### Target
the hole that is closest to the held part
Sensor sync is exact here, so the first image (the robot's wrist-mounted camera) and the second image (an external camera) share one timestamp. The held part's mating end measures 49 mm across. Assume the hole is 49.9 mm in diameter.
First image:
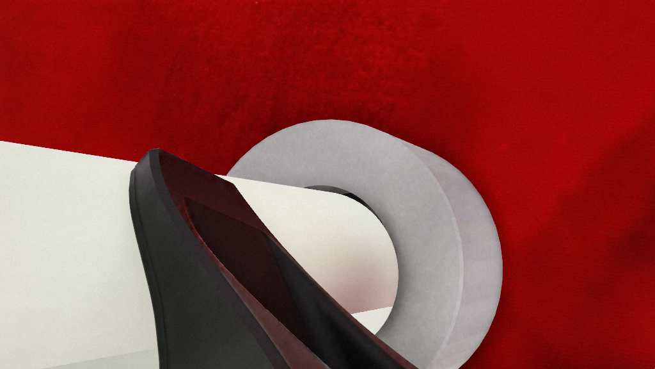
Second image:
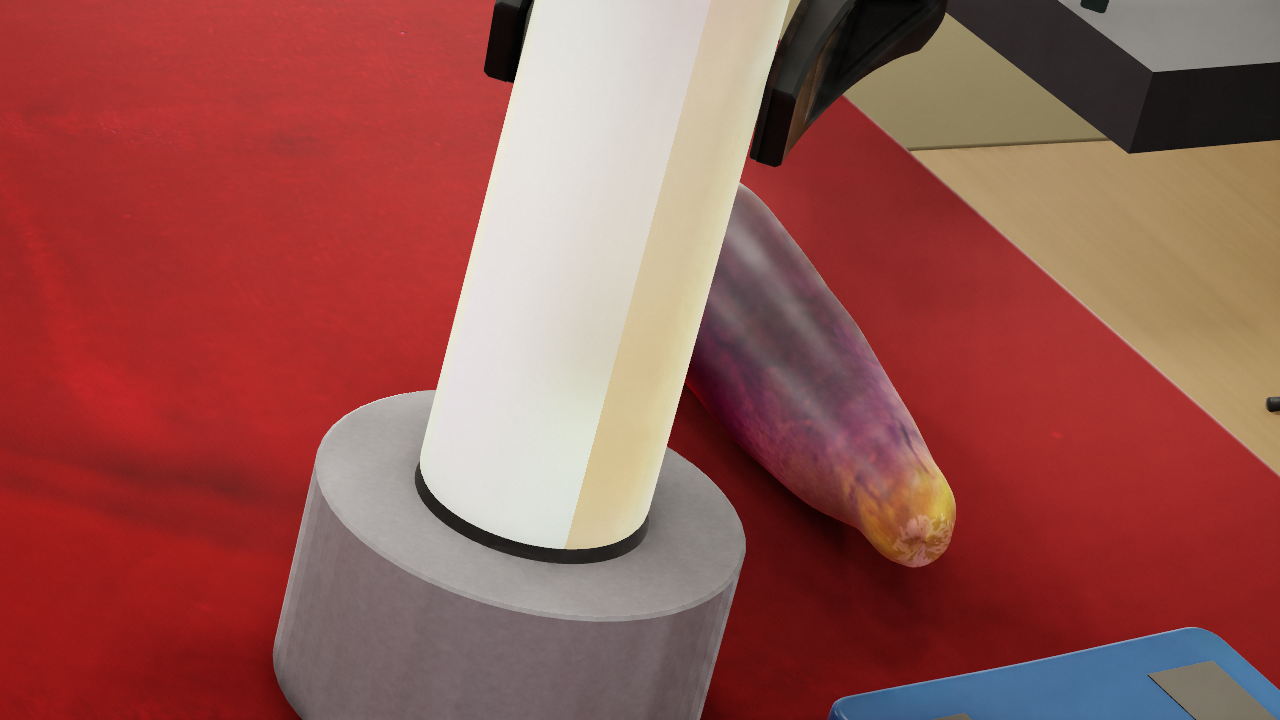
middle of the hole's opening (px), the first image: (317, 266)
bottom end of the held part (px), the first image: (324, 272)
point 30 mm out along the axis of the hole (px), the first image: (266, 267)
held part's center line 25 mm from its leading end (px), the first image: (283, 275)
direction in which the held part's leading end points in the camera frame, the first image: [0.44, 0.08, 0.89]
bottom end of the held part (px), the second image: (532, 489)
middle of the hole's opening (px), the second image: (532, 498)
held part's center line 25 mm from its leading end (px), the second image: (560, 385)
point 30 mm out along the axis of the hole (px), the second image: (563, 373)
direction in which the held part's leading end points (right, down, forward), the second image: [-0.23, 0.87, 0.44]
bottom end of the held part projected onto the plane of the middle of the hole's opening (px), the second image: (532, 491)
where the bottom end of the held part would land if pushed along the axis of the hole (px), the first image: (324, 272)
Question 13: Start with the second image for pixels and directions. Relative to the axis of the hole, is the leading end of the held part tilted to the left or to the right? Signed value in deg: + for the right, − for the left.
-1
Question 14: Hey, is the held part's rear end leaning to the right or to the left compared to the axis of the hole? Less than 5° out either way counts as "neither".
neither
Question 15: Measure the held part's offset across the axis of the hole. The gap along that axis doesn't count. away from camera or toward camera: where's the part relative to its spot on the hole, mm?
away from camera, 3.1 mm
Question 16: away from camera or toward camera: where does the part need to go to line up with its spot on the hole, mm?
toward camera, 3.1 mm
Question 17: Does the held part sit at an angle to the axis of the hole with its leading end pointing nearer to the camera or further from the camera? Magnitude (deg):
1° nearer
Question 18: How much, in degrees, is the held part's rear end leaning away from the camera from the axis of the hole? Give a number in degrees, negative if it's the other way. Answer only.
1
